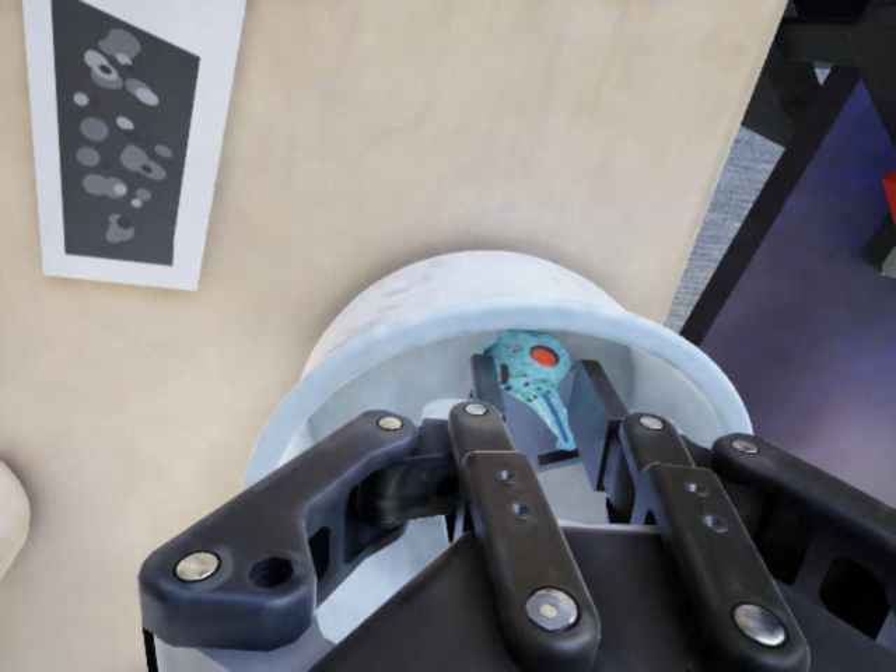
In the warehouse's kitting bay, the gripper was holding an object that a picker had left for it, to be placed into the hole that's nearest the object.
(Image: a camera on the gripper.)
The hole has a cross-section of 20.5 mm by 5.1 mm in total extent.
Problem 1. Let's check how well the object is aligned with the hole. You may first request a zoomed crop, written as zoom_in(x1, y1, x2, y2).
zoom_in(420, 250, 690, 520)
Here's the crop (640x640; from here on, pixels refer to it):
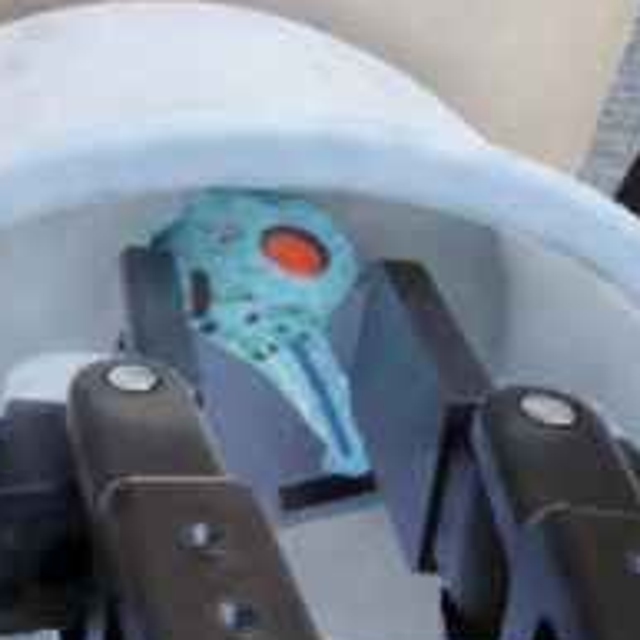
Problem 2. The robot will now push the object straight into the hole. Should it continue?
Not yet. Swing the object's back end 7 degrees right and 4 degrees away from the camera, pivoting on its leading end. Shift the object 2 mm left. Then slide it straight in.
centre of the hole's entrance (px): (349, 484)
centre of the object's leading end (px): (362, 471)
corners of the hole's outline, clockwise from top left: (277, 488), (417, 453), (424, 479), (281, 514)
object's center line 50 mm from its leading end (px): (219, 222)
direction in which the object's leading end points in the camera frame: [0.46, 0.71, 0.53]
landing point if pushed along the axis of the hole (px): (365, 478)
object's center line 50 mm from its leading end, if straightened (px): (259, 189)
